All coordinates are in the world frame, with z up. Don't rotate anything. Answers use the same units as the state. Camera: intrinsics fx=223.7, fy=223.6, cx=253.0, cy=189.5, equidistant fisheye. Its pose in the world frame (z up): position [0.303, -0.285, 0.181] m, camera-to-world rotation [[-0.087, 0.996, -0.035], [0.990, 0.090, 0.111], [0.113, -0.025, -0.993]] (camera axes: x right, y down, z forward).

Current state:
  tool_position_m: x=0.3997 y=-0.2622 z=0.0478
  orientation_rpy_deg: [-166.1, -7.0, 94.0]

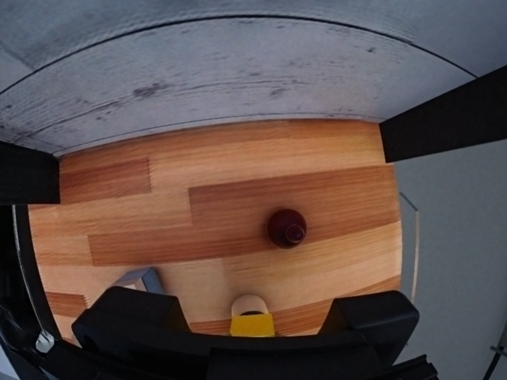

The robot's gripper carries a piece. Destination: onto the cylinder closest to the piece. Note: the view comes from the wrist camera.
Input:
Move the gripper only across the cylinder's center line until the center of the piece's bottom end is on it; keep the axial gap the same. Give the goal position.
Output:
x=0.4002 y=-0.2625 z=0.0478
